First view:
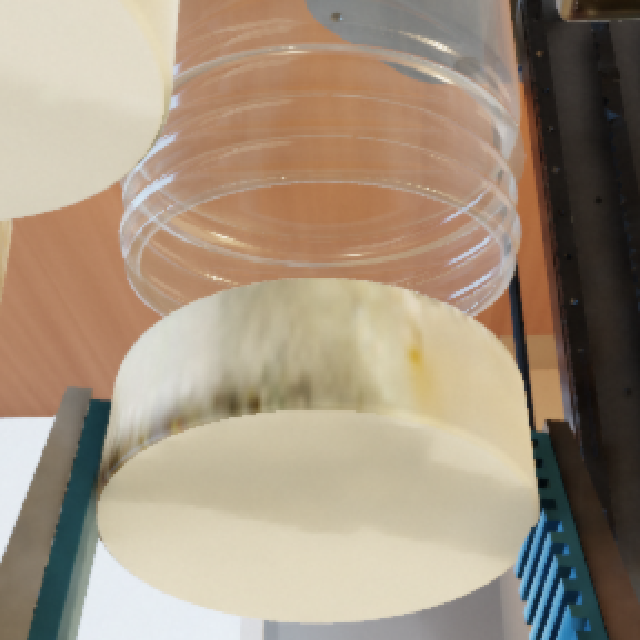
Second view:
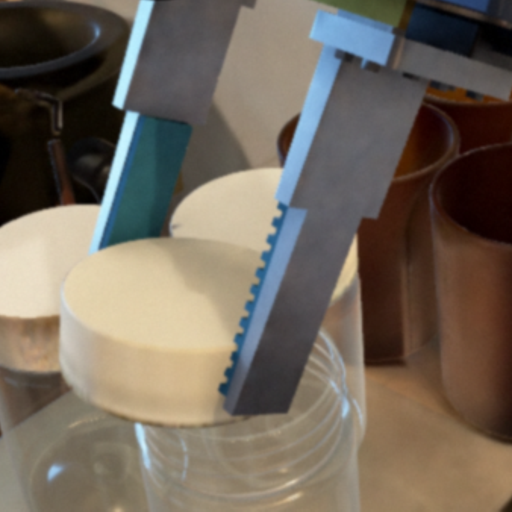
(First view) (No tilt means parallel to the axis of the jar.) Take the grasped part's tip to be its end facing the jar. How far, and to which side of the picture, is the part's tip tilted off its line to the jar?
2° to the right
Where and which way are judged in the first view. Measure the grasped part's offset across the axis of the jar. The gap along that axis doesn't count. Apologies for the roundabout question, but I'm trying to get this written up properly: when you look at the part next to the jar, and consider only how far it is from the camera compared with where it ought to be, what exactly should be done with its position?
Move it closer to the camera
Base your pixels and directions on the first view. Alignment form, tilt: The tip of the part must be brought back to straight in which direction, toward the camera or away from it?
The tip must be brought back 14° toward the camera.
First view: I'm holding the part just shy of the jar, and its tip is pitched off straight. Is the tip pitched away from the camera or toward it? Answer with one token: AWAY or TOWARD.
AWAY
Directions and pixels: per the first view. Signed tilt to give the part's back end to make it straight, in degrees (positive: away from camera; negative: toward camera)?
+14°
